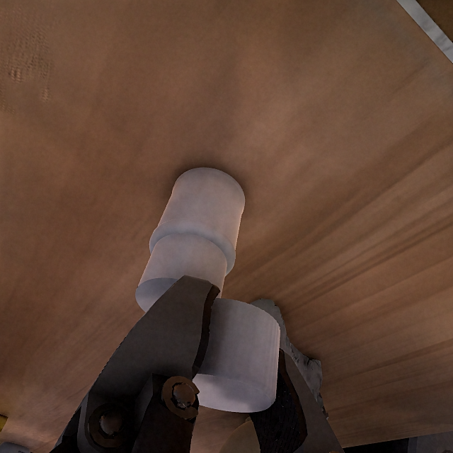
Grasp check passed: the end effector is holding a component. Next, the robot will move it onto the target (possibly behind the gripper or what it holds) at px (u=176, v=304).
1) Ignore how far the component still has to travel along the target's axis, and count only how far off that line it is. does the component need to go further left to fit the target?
yes

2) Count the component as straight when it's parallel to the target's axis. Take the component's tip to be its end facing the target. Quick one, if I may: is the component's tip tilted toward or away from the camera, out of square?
Toward

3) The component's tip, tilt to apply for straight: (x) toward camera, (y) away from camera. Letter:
y
